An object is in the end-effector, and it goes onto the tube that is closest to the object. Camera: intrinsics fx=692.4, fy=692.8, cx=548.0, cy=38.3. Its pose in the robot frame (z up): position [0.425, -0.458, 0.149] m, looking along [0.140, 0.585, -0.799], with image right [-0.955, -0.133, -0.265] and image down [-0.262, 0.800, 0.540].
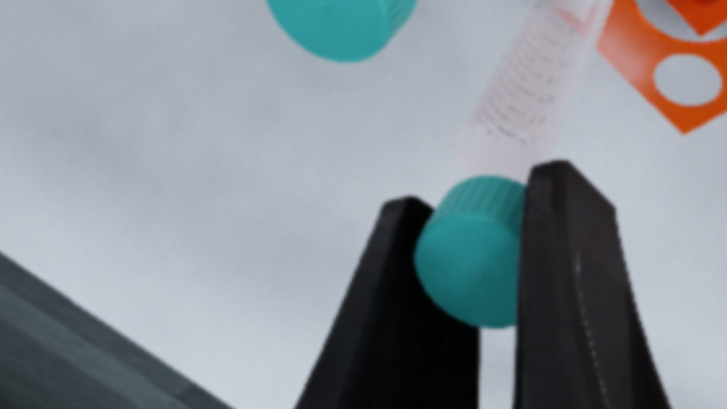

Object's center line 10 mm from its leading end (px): (479, 272)
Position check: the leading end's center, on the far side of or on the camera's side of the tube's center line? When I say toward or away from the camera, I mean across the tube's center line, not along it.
Far side
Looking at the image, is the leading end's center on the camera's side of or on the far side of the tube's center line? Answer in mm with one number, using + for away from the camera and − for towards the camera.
7.0
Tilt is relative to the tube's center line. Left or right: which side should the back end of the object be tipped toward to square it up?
Right
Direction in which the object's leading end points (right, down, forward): [0.25, -0.37, 0.90]
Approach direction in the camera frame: [0.27, -0.54, 0.80]
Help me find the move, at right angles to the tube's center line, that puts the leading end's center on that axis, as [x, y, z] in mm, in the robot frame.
[3.7, -7.8, 0.0]
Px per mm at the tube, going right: 6.1
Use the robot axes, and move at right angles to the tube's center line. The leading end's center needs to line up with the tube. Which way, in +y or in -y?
-y
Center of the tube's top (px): (498, 159)
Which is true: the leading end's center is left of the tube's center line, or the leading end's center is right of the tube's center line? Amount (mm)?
Right, 5.1 mm
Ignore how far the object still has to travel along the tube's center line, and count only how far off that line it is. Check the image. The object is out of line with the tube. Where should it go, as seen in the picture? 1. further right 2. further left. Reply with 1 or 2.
2
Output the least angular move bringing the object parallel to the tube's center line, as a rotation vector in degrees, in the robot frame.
[-11, -1, 0]
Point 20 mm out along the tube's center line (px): (453, 255)
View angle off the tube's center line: 48 deg
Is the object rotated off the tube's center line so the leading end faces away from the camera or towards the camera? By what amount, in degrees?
Away, 11 deg
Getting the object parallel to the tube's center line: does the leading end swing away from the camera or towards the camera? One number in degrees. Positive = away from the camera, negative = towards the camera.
-11
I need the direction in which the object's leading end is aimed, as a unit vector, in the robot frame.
[-0.02, 0.20, -0.98]
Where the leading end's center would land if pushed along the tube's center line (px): (515, 197)
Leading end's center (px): (500, 231)
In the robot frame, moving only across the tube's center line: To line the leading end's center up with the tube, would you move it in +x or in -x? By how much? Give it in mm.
+x, 3.7 mm
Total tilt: 11 deg
